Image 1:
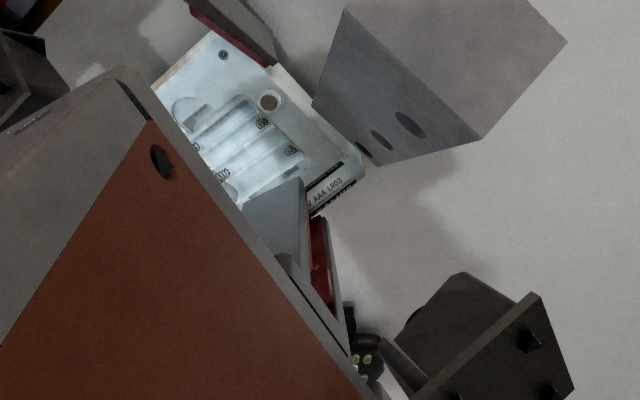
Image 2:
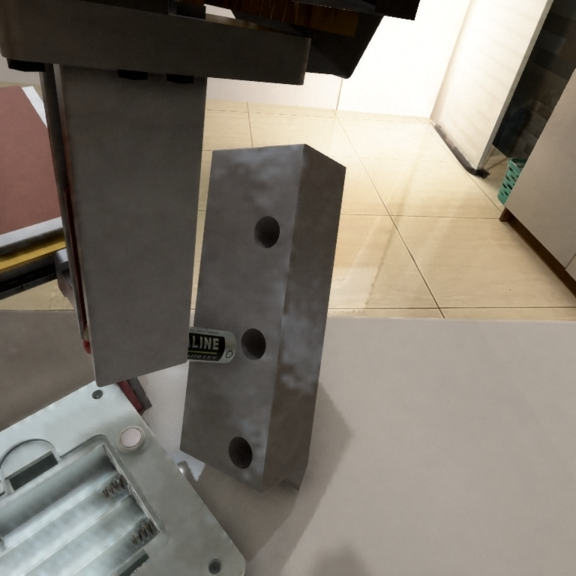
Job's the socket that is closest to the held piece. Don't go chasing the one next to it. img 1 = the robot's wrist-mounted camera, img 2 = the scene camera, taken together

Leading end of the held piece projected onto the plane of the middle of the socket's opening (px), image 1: (380, 138)
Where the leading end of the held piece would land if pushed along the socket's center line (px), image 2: (251, 343)
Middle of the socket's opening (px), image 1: (381, 140)
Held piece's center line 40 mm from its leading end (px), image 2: (103, 335)
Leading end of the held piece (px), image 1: (357, 164)
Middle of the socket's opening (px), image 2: (253, 344)
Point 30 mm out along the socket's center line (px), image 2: (187, 354)
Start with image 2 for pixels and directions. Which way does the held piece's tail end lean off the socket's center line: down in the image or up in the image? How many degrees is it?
Up, 11°
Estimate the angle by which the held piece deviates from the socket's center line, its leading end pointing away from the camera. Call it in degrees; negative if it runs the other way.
-8
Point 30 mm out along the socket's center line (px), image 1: (326, 202)
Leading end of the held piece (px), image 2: (227, 347)
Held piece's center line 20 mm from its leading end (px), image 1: (314, 197)
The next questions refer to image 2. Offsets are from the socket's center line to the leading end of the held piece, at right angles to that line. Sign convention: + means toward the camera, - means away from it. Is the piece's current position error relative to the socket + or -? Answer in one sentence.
The error is -.
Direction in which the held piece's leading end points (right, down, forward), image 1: [0.78, -0.60, 0.19]
